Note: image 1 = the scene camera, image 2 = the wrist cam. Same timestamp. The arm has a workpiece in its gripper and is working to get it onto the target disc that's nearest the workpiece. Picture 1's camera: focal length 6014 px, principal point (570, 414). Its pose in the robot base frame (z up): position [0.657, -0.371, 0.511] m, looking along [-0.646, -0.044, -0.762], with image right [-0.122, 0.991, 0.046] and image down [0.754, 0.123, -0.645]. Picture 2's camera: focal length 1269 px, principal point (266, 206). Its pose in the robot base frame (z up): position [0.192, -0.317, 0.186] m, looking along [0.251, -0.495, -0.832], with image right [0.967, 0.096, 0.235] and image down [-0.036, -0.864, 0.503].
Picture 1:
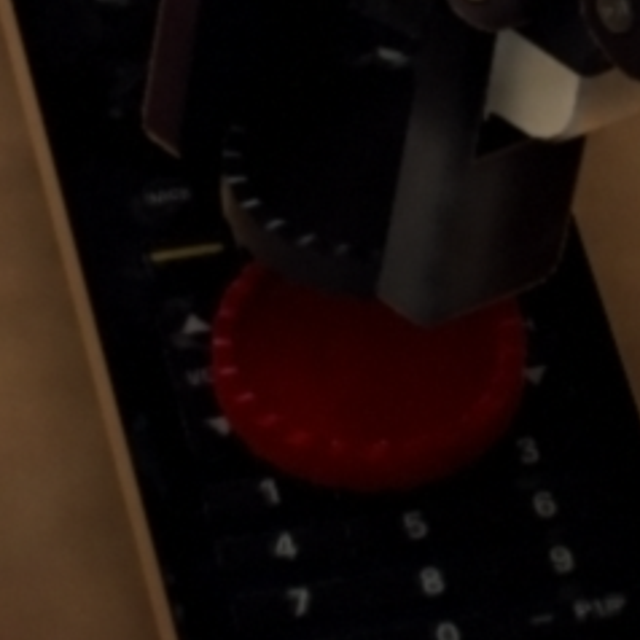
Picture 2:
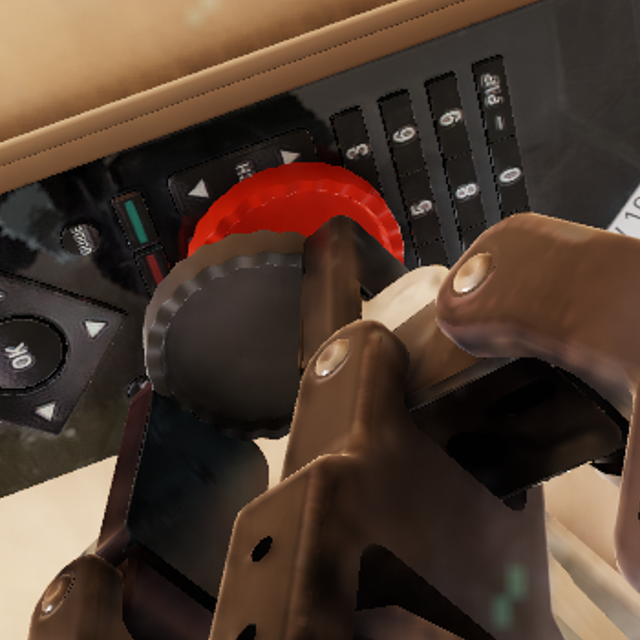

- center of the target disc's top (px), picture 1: (369, 336)
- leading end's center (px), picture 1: (379, 200)
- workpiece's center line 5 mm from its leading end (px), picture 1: (380, 163)
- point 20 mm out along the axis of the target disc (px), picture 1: (373, 209)
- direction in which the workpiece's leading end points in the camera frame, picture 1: [-0.03, 0.73, 0.68]
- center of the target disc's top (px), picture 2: (301, 275)
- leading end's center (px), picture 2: (259, 325)
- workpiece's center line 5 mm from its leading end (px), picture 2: (263, 346)
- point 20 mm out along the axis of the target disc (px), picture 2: (338, 354)
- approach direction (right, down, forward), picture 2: [-0.23, -0.50, 0.83]
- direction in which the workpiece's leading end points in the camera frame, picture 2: [-0.12, -0.53, 0.84]
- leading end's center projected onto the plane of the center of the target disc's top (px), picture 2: (242, 280)
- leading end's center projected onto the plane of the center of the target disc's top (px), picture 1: (377, 272)
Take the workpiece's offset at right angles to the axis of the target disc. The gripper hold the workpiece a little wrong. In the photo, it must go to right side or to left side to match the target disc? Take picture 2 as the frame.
Right side
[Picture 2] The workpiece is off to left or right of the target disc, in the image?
Left
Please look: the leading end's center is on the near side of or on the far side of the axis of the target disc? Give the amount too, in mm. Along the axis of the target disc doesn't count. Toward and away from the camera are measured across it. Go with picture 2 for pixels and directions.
3.4 mm to the near side
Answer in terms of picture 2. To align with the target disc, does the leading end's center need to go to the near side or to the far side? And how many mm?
3.4 mm to the far side
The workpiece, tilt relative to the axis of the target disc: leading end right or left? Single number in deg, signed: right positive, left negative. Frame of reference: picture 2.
+7
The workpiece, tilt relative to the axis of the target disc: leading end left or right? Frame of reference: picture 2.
right
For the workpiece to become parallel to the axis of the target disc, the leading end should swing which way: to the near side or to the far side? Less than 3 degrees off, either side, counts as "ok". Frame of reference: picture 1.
far side
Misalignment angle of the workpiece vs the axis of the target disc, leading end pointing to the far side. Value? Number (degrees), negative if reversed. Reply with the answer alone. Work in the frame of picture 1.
-7
